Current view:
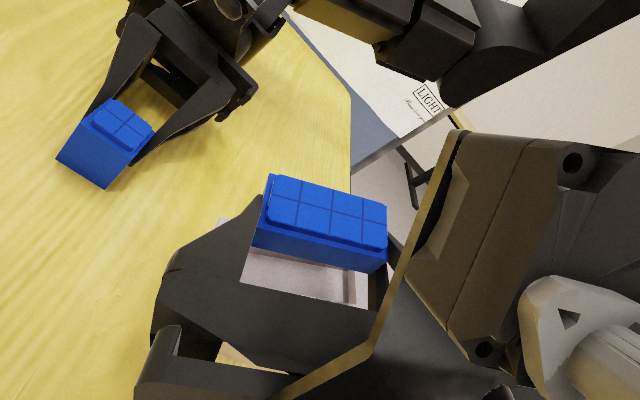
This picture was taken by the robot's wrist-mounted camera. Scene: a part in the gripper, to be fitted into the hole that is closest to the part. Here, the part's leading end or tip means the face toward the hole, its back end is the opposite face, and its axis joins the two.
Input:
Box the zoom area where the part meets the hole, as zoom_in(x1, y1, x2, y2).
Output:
zoom_in(180, 110, 420, 350)
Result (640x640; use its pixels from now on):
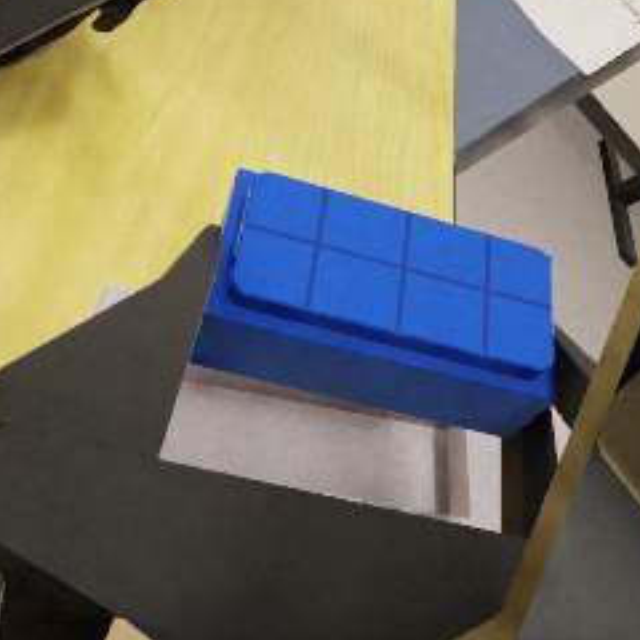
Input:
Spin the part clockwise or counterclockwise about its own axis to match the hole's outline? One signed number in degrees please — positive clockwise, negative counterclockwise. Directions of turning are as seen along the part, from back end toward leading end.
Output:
1
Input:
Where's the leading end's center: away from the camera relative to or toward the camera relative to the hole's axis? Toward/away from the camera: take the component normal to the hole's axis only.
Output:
Toward
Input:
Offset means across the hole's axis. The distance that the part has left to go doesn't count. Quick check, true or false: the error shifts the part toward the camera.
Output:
True
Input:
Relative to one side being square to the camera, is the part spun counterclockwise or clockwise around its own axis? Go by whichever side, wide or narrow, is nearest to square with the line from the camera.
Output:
Counterclockwise
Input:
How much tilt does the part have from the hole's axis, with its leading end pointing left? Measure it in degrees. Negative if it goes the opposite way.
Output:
9
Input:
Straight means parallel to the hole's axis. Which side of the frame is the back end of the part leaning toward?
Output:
Right
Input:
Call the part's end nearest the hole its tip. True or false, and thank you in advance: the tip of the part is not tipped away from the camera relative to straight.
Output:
False
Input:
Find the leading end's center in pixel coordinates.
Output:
(362,329)
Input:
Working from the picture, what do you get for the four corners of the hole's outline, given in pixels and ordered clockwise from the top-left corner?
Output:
(188,339), (463,393), (471,519), (153,463)
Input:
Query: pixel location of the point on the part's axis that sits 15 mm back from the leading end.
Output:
(387,293)
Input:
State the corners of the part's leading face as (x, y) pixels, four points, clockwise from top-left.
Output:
(220,223), (510,302), (509,440), (185,363)
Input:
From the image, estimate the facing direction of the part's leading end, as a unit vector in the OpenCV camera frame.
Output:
[-0.32, 0.53, 0.78]
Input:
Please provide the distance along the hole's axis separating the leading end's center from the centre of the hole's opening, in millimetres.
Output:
37.6
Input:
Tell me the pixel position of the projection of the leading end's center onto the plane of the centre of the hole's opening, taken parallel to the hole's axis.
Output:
(323,448)
